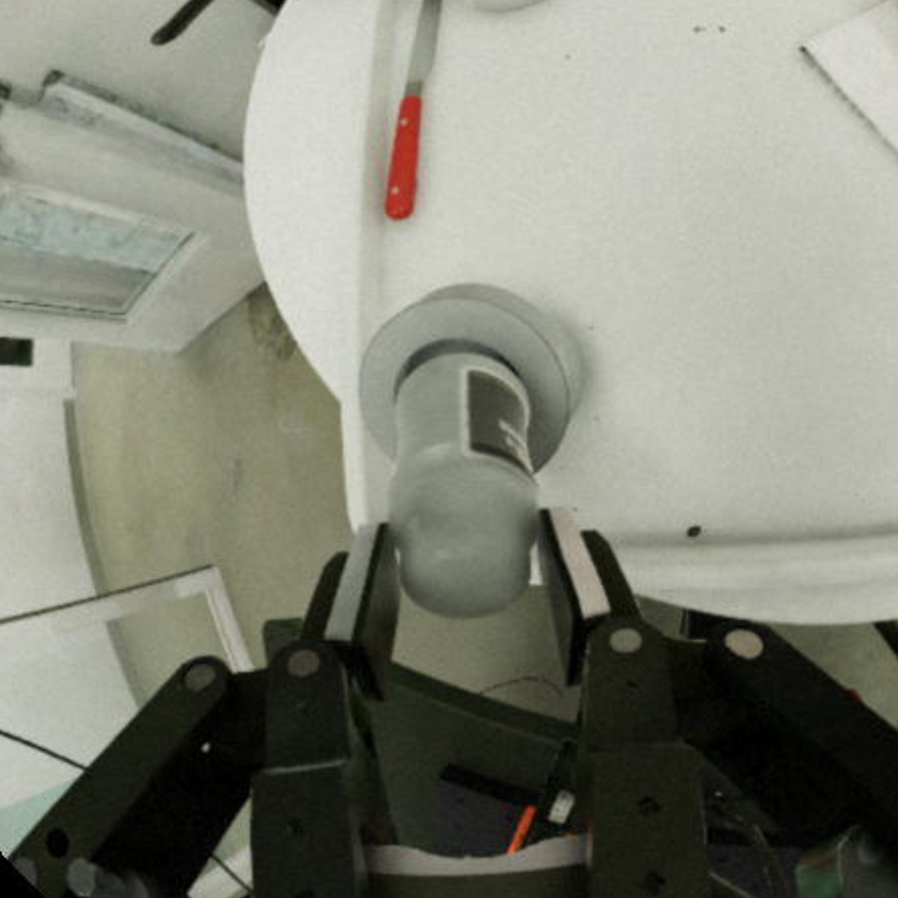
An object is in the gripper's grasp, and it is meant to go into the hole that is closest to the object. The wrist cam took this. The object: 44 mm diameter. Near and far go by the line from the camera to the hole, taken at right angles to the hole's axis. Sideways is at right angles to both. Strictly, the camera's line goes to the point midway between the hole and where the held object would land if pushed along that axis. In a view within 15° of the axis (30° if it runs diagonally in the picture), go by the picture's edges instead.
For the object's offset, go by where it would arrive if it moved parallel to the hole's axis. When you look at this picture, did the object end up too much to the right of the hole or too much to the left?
right
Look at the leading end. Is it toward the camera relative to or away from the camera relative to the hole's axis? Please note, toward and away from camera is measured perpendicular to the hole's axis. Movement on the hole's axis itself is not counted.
toward
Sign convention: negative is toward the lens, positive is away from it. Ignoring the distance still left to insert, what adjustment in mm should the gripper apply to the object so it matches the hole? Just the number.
2.8
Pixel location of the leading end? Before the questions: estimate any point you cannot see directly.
(462, 412)
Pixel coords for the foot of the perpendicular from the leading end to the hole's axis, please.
(453, 416)
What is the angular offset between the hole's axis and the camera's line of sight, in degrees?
27.5
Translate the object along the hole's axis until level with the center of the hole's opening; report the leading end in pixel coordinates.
(467, 401)
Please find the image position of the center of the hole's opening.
(459, 405)
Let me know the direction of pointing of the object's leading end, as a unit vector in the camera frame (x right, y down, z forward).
[-0.07, -0.52, 0.85]
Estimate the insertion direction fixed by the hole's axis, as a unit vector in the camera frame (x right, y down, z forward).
[0.14, -0.42, 0.90]
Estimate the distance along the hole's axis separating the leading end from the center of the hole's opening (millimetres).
9.2
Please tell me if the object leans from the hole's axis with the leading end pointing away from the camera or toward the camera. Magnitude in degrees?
1.0° toward
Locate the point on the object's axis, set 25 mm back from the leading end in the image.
(462, 459)
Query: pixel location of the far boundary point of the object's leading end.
(438, 461)
